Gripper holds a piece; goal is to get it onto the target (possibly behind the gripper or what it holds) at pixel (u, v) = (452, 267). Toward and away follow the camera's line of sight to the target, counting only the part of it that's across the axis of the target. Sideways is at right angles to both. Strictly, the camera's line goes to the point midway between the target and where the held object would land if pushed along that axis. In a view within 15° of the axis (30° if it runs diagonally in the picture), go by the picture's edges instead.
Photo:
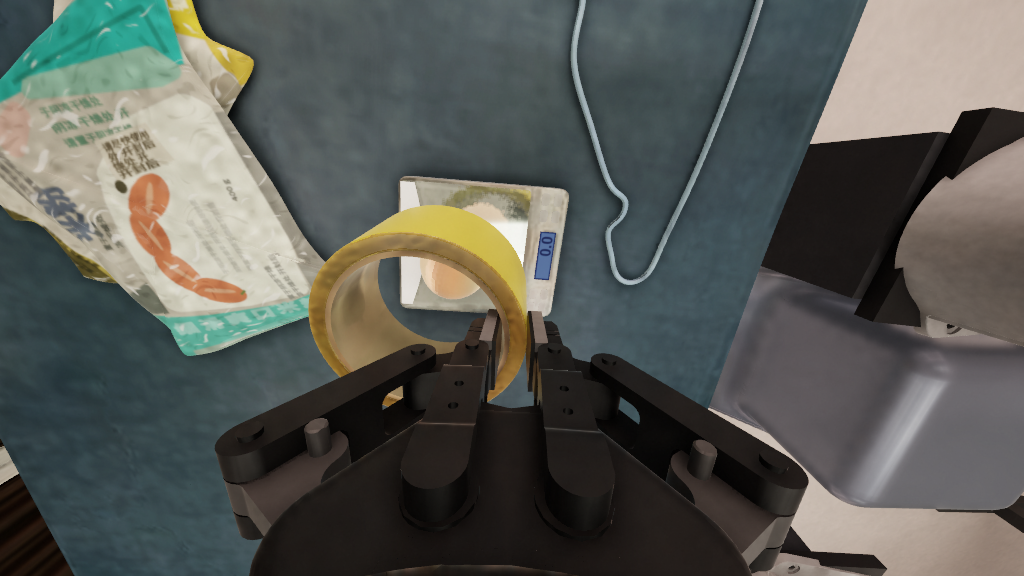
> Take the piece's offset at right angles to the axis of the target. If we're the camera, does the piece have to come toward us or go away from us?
toward us
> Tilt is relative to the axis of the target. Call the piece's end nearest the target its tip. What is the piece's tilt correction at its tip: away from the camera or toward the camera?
The tip needs 7° away from the camera.
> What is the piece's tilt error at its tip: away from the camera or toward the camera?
The tip is off by 7° toward the camera.
